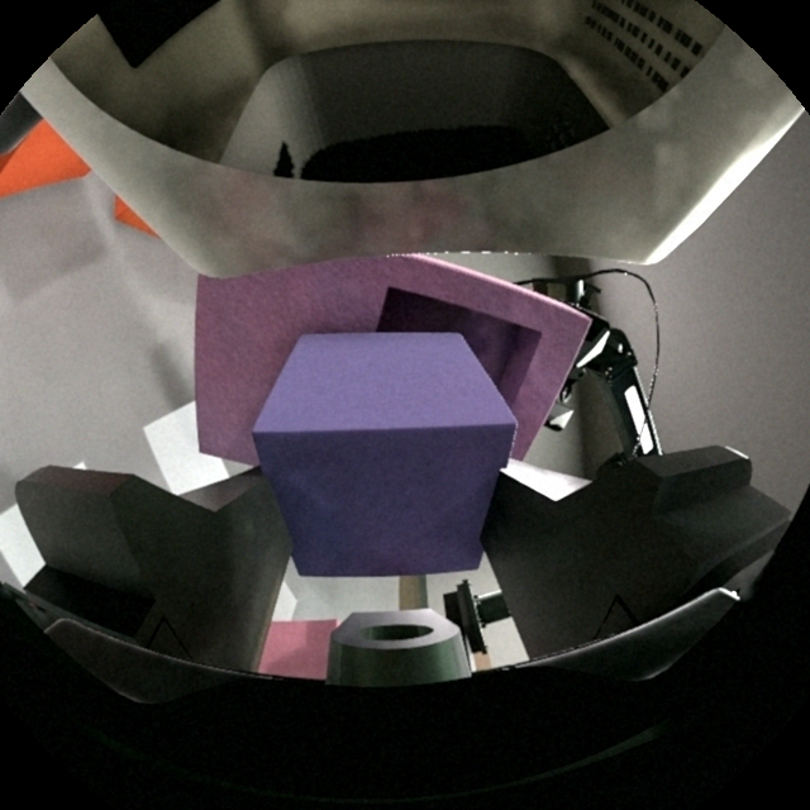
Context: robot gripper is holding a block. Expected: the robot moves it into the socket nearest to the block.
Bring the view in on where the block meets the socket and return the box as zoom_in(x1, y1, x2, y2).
zoom_in(130, 180, 590, 640)
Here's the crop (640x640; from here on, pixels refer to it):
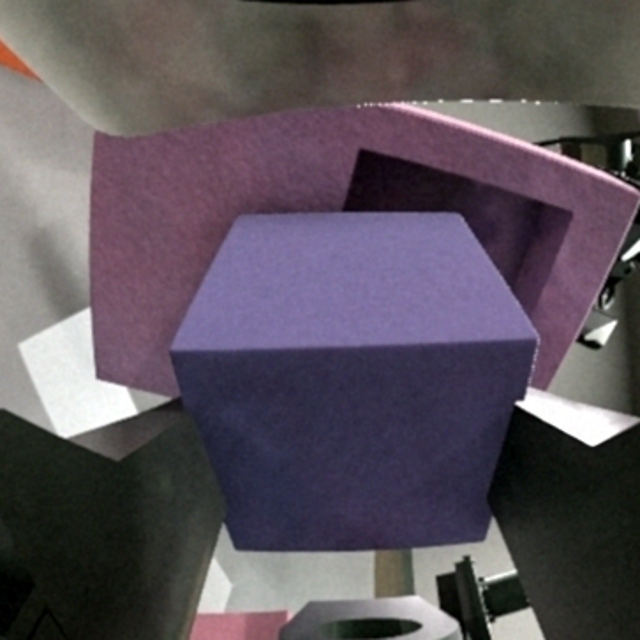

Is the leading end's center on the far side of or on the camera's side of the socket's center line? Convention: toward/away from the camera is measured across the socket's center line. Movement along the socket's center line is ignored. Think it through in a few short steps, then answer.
Leading end at (352, 311), socket at (440, 285)
Gap along the axis ≈ 1.1 mm
Pushed straight in, it lands at (352, 309)
Its miss has a component of 6.2 px away from the camera
Scale that way ≈ 3.06 px/mm
Offset = 6.2 / 3.06 = 2.0 mm
Final answer: far side

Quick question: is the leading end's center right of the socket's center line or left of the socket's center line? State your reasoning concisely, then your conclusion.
Leading end at (352, 311), socket at (440, 285)
Gap along the axis ≈ 1.1 mm
Pushed straight in, it lands at (352, 309)
Its miss has a component of 91.7 px left
Scale that way ≈ 3.49 px/mm
Offset = 91.7 / 3.49 = 26.3 mm
Final answer: left

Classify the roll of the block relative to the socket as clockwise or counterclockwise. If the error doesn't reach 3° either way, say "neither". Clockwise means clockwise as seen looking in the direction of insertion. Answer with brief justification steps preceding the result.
Across its leading end, its midline runs from (249, 313) to (455, 309)
Matched to the socket, that would run from (249, 290) to (449, 331)
So it's rolled about 14° counterclockwise
Final answer: counterclockwise
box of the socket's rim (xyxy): [306, 147, 578, 389]
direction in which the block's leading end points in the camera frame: [-0.07, -0.50, 0.86]
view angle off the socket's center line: 29°
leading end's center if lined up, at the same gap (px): (441, 287)
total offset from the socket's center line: 26.3 mm
